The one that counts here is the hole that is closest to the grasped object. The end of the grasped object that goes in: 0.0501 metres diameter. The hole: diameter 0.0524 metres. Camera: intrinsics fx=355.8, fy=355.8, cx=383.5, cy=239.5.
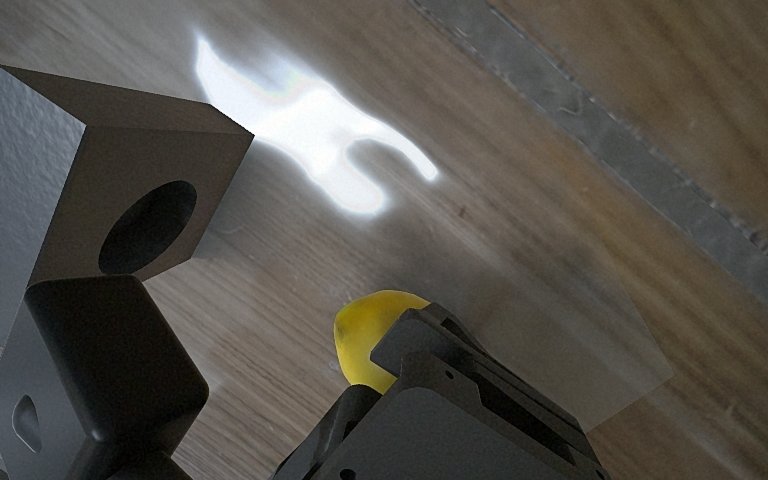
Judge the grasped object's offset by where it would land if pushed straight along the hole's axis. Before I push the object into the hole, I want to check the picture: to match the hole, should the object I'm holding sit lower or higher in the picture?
lower

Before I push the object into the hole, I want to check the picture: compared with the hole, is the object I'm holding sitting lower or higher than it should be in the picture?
higher

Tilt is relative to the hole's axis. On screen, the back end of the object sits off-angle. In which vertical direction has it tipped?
Up

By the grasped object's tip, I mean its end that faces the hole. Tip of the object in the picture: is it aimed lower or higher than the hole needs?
lower

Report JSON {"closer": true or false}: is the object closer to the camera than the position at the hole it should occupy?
{"closer": false}

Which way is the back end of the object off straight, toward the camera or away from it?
Away from the camera, by 9°.

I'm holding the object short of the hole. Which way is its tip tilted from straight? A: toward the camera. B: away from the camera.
A
